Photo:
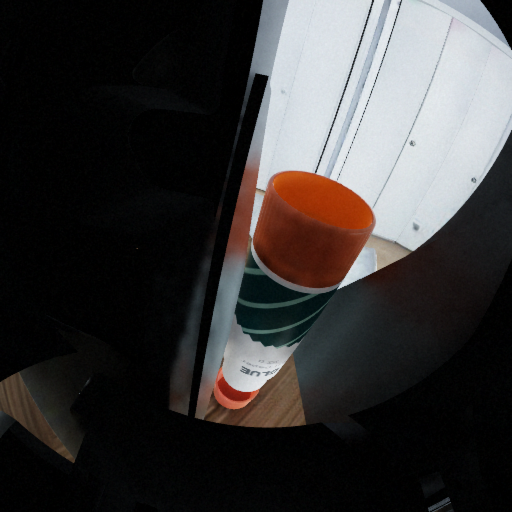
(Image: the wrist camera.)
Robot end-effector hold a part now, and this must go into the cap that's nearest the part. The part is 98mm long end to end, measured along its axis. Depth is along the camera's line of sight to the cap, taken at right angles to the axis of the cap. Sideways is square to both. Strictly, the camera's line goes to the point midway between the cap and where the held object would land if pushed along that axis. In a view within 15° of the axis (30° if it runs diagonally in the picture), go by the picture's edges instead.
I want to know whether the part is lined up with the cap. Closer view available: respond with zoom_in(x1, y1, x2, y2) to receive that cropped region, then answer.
zoom_in(170, 280, 340, 450)
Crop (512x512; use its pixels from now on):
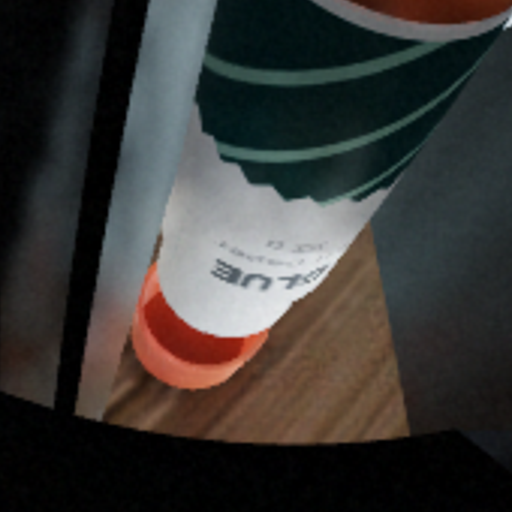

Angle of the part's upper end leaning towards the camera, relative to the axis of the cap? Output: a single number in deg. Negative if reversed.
-4

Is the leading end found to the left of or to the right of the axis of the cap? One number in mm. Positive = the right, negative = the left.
0.4

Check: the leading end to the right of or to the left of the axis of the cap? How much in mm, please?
0.4 mm right

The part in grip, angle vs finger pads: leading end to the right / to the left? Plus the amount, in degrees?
0 deg

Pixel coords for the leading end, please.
(227, 271)

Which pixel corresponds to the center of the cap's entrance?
(205, 306)

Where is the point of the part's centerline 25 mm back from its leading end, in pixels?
(259, 207)

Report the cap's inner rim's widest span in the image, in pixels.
125

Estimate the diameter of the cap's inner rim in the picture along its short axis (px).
112

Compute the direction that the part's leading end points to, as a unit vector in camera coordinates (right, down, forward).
[-0.21, 0.73, 0.65]

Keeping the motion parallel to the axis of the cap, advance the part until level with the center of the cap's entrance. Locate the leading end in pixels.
(207, 307)

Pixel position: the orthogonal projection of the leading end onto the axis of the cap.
(225, 270)

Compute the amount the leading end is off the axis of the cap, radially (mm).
0.4
